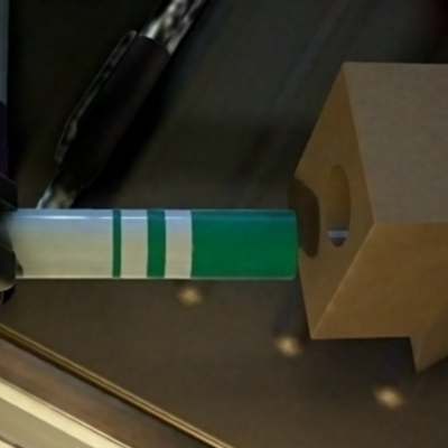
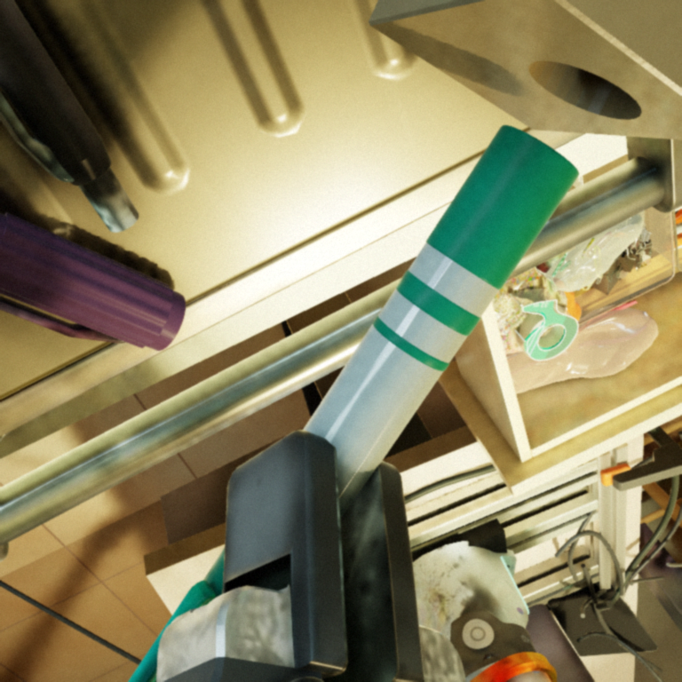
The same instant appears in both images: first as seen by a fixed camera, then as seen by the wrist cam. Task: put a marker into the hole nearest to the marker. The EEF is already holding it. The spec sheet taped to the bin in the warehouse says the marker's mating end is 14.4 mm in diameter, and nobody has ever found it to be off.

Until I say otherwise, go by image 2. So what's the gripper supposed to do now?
Tilt the marker's back end 7° to the right and 3° nearer to the camera, pivoting on its leading end. Move the marker 2 mm to the right and 10 mm nearer to the camera. Then guide it straight in.
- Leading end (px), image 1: x=293, y=244
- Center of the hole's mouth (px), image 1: x=337, y=205
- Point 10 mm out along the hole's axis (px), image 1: x=291, y=206
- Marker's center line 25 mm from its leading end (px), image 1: x=174, y=244
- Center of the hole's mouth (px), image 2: x=583, y=91
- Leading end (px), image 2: x=540, y=149
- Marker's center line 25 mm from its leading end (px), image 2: x=451, y=282
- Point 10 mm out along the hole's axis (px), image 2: x=551, y=155
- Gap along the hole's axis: 8 mm
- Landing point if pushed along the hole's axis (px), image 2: x=563, y=103
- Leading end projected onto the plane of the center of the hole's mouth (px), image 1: x=328, y=244
